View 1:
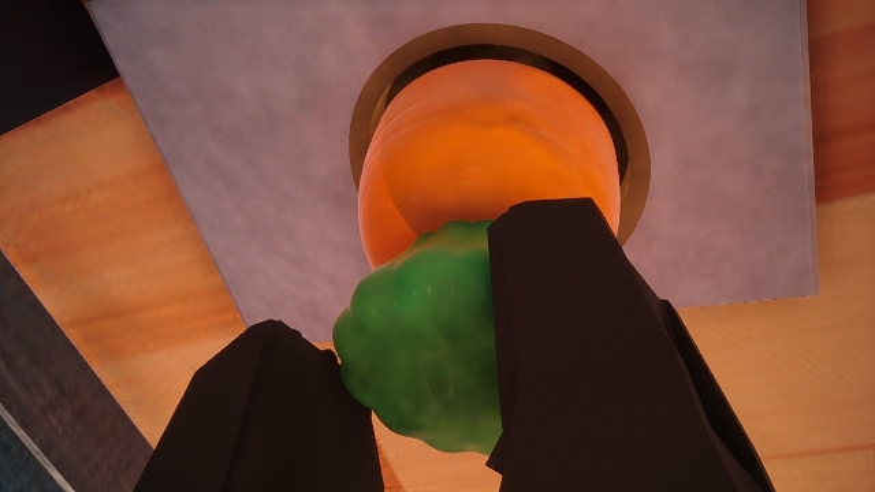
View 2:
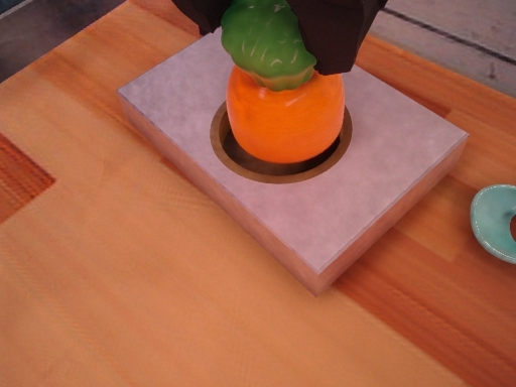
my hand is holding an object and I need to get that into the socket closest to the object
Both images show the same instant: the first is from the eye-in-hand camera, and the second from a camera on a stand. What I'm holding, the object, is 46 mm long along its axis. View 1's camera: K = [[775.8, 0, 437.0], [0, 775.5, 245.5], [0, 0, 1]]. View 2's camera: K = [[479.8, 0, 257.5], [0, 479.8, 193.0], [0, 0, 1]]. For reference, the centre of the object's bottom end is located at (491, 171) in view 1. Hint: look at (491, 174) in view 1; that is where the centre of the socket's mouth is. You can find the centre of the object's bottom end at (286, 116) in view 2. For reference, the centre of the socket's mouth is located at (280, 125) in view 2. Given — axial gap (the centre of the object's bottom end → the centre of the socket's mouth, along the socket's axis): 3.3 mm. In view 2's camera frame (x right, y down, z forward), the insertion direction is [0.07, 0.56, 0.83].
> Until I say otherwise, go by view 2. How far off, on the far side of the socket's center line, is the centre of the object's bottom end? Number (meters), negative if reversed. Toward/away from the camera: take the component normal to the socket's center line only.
+0.0007
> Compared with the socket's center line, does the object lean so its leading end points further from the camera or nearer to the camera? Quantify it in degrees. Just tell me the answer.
further, 6 degrees
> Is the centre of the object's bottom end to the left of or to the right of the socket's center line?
right
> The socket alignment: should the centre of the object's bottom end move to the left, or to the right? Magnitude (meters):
left, 0.0022 m
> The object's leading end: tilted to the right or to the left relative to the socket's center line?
right
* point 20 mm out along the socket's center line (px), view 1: (469, 241)
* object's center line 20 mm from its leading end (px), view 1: (479, 251)
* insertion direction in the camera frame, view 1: [0.21, -0.54, 0.82]
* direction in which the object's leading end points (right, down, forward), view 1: [0.13, -0.61, 0.78]
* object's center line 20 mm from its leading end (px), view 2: (282, 75)
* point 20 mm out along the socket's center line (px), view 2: (278, 80)
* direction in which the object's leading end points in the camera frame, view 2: [0.11, 0.47, 0.88]
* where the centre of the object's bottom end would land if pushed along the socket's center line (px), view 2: (286, 123)
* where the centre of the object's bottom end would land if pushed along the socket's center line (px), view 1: (494, 161)
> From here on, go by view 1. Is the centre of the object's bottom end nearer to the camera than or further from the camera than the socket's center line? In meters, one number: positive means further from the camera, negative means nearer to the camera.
-0.0023
